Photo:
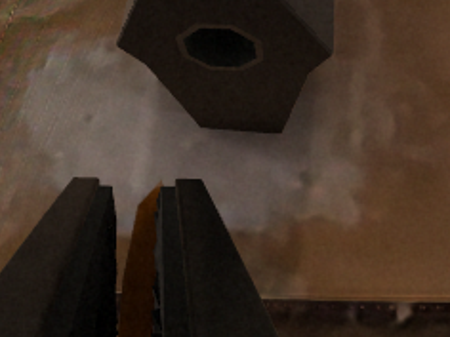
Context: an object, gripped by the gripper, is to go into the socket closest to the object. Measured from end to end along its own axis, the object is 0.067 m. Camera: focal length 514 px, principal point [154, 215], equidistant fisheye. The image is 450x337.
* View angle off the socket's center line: 58 degrees
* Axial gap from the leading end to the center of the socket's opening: 22 mm
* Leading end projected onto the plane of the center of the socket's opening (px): [182, 66]
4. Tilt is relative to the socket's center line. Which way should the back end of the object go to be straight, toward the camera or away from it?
Toward the camera, by 4°.
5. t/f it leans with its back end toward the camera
false
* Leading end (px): [161, 179]
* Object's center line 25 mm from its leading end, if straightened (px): [133, 330]
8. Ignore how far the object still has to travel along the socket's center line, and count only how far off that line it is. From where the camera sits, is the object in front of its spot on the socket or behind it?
behind
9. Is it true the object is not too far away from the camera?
No
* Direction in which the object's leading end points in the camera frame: [0.17, -0.97, 0.14]
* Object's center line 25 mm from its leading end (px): [134, 330]
